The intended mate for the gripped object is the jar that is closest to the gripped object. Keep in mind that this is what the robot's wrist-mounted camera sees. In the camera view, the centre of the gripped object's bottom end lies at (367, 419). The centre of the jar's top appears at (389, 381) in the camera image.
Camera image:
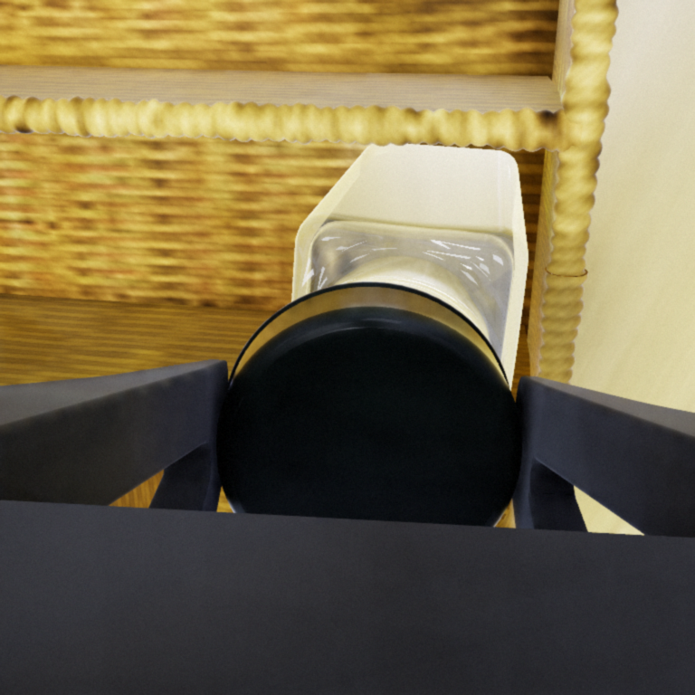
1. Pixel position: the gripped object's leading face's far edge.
(334, 539)
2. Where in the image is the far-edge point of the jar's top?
(361, 476)
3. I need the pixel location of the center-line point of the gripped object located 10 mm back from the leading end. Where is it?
(368, 448)
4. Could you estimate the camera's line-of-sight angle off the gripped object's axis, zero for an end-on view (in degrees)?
24
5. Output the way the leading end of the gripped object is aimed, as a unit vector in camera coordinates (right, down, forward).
[0.01, -0.33, 0.94]
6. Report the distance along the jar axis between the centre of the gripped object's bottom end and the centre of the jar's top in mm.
9.9 mm
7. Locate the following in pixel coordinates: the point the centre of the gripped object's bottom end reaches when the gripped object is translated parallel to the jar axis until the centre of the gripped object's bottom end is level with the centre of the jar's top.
(376, 391)
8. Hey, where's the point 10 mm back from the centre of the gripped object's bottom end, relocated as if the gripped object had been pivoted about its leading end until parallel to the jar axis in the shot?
(357, 452)
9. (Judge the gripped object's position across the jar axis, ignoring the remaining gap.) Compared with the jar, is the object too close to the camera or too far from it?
Too far
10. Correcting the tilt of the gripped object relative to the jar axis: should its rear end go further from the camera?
Yes
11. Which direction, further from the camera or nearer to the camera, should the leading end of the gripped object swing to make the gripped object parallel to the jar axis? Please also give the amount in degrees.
6° nearer
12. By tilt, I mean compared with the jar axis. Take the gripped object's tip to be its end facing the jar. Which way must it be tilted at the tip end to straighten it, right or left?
right
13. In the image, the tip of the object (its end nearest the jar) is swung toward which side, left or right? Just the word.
left
